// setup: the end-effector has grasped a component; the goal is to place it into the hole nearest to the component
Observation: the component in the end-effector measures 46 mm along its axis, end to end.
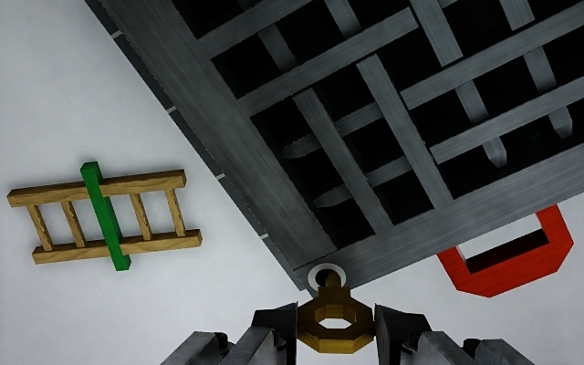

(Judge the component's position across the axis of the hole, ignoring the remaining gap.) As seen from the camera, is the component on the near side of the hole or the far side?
near

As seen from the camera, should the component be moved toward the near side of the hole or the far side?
far

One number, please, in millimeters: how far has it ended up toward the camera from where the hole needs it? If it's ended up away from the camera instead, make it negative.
+3.1 mm

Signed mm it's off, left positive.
-2.4 mm

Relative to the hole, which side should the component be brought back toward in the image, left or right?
Left

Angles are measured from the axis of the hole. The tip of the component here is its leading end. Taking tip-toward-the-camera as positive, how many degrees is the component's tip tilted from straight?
-7 degrees

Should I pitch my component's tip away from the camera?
No.
